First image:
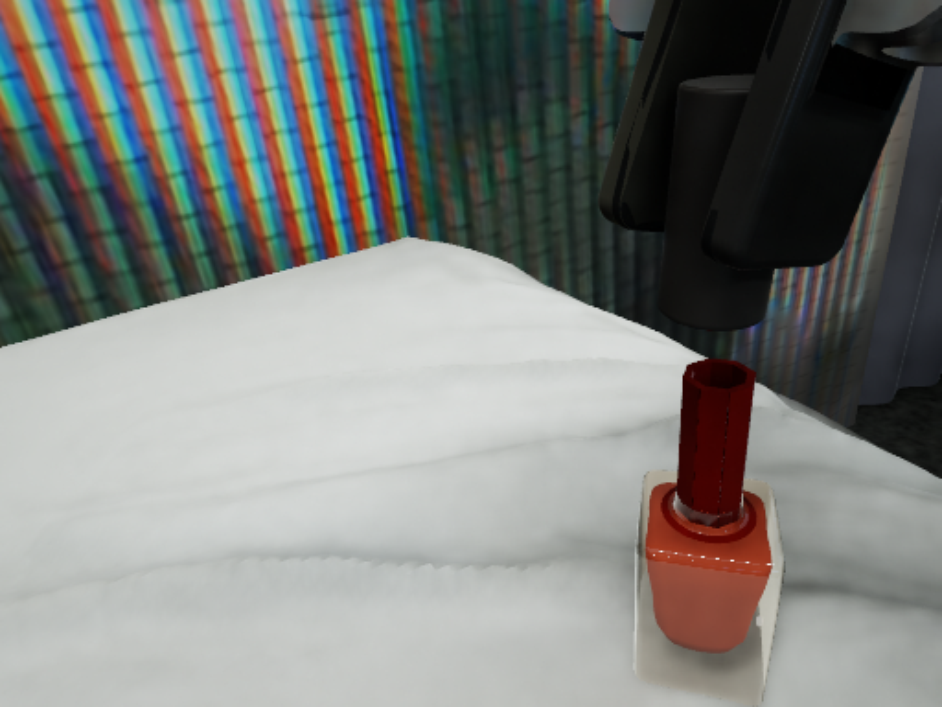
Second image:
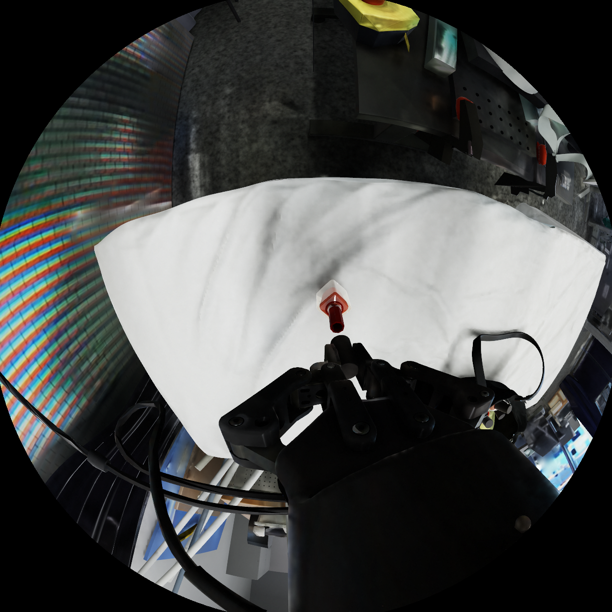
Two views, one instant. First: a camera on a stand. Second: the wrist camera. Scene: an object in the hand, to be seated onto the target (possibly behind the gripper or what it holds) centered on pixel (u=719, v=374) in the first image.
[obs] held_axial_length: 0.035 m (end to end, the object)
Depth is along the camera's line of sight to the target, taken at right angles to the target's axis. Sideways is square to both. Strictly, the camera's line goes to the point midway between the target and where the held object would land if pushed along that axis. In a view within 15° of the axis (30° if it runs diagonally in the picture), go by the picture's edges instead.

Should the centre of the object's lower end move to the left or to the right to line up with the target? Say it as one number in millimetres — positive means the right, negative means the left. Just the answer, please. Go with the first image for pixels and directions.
2.3

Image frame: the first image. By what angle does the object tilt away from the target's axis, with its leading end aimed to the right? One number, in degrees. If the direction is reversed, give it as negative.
-3

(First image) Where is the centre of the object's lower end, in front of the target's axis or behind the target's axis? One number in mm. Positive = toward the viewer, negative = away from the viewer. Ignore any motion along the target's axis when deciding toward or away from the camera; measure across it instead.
4.9

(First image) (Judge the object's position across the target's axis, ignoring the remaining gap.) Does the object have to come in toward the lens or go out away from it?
out

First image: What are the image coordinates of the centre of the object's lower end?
[710, 308]

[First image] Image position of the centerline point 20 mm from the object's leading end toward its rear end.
[727, 187]

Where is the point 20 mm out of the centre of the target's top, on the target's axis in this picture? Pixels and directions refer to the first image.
[727, 270]

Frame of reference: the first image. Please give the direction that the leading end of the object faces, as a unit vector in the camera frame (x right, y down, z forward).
[0.06, 0.87, 0.49]

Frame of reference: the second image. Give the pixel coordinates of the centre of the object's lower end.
[340, 342]

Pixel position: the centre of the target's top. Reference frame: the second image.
[337, 327]

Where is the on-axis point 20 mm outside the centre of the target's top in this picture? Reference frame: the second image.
[339, 341]

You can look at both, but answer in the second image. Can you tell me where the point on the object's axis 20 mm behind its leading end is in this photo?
[344, 358]

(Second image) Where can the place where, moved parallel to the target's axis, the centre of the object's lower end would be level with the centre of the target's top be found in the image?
[338, 332]

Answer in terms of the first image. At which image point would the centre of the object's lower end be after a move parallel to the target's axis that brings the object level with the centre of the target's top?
[704, 387]

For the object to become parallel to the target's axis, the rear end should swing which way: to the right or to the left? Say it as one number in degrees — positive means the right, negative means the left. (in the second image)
-3

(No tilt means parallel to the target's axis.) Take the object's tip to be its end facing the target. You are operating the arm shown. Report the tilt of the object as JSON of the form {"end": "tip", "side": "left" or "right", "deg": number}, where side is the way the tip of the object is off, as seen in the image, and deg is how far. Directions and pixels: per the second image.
{"end": "tip", "side": "left", "deg": 3}

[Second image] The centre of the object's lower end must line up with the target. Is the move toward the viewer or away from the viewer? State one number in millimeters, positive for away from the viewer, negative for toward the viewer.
-5.4

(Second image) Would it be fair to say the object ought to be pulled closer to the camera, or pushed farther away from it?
pulled
